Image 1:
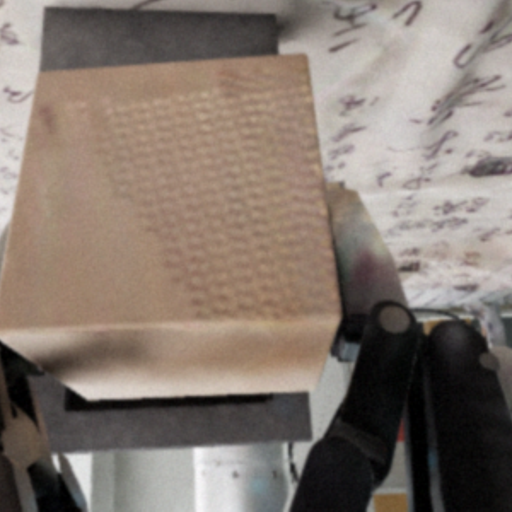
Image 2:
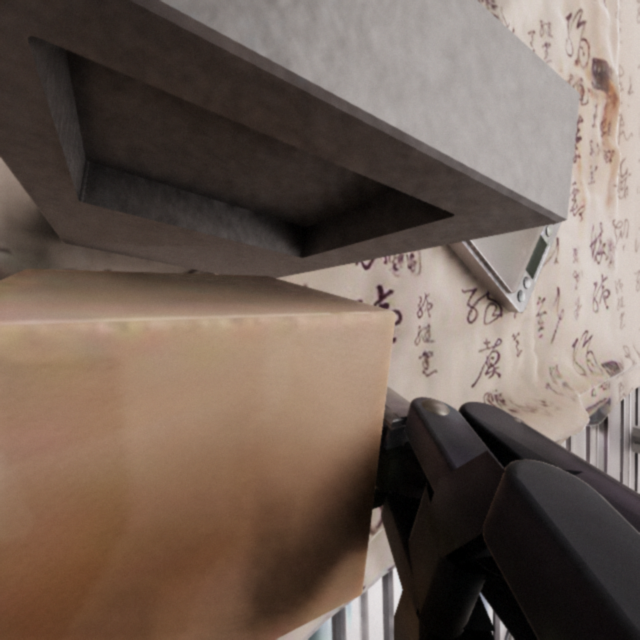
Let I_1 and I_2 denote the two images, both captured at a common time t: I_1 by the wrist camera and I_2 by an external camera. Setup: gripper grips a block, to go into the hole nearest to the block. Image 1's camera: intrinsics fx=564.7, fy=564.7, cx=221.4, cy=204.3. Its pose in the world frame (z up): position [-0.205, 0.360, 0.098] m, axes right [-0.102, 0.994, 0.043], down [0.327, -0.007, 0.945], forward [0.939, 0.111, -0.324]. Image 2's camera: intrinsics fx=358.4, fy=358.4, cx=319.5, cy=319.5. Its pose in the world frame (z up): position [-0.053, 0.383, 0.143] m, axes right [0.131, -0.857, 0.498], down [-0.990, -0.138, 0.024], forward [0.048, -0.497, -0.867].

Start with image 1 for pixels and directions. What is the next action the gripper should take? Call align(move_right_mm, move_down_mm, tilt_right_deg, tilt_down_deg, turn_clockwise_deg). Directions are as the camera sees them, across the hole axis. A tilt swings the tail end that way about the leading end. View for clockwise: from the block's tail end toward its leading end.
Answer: align(-8.3, 1.7, 10, 10, -1)
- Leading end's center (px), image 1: (200, 287)
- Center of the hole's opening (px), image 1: (169, 303)
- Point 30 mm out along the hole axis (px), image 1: (171, 284)
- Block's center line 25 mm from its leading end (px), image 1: (189, 250)
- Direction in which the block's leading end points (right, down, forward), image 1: [0.07, 0.49, 0.87]
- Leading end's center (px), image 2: (184, 286)
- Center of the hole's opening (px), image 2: (240, 207)
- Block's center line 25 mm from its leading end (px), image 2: (184, 403)
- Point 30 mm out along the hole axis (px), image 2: (219, 349)
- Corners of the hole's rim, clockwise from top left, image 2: (25, 32), (457, 215), (302, 258), (79, 201)
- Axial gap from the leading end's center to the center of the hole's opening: 18.4 mm
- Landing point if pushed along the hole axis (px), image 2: (198, 196)
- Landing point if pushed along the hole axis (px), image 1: (196, 298)
